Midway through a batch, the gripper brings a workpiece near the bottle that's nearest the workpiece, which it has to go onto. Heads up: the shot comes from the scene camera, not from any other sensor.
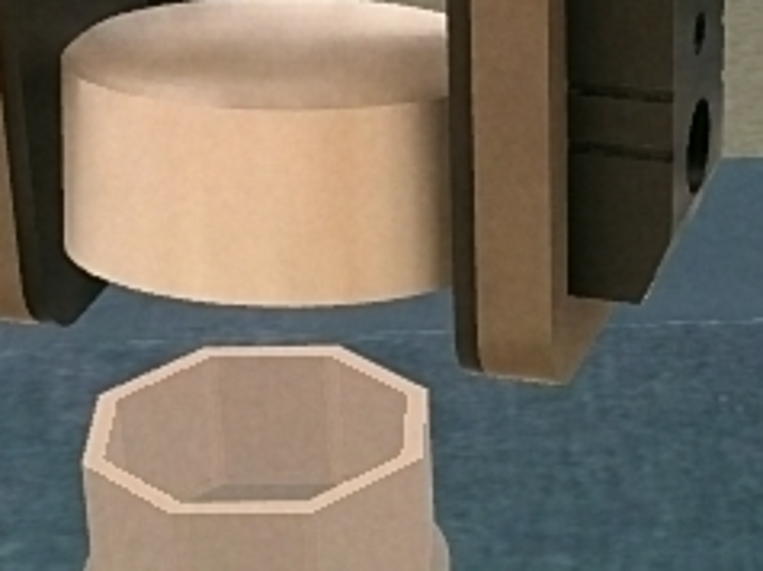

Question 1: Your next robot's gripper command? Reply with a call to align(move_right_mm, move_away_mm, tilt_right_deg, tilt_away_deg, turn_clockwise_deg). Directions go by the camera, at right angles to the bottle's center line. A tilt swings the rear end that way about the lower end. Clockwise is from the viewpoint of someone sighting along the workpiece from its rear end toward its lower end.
align(-2.9, -3.2, -4, -10, 0)

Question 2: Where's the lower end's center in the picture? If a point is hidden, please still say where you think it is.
[286, 240]

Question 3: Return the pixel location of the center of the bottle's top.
[257, 426]

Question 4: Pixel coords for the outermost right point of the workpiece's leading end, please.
[507, 239]

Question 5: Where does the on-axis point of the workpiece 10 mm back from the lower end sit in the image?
[287, 98]

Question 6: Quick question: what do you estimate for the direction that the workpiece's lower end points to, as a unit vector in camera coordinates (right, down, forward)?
[-0.01, 0.96, 0.29]

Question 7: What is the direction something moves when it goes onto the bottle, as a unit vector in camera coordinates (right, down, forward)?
[0.06, 0.89, 0.45]

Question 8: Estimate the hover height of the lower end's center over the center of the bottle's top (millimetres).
12.6

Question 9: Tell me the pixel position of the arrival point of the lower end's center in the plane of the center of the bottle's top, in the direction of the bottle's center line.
[297, 400]

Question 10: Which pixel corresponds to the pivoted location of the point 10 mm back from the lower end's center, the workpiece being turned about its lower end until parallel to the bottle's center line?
[277, 107]
